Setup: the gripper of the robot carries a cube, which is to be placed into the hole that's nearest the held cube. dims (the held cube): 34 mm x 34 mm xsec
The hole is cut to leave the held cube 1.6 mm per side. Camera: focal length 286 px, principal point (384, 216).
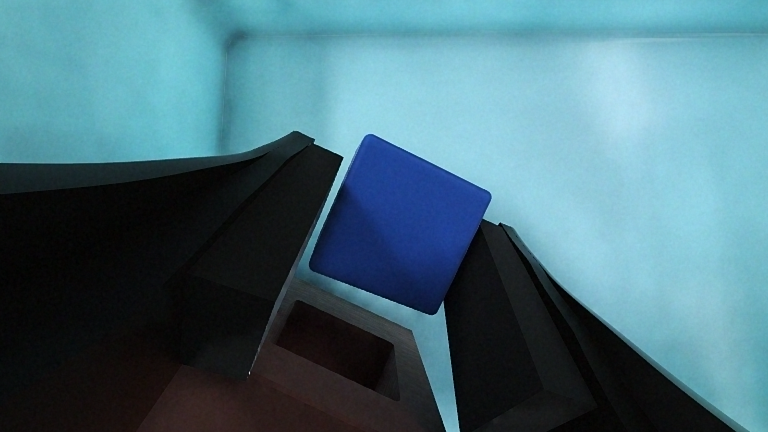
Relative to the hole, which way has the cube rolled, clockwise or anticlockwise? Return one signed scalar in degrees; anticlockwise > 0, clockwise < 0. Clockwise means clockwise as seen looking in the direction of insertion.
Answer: 13

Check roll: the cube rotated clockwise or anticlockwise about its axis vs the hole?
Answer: Anticlockwise

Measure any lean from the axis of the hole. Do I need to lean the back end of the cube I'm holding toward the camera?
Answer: No.

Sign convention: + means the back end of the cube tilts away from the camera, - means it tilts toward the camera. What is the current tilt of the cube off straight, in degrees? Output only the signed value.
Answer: -9

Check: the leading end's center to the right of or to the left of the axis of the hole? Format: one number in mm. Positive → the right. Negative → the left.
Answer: 0.1
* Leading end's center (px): (367, 272)
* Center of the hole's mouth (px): (337, 339)
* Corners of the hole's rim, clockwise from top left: (248, 332), (297, 299), (393, 343), (400, 403)
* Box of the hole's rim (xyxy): [248, 299, 400, 403]
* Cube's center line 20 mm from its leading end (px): (395, 210)
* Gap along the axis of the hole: 20.7 mm
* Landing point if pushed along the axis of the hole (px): (337, 339)
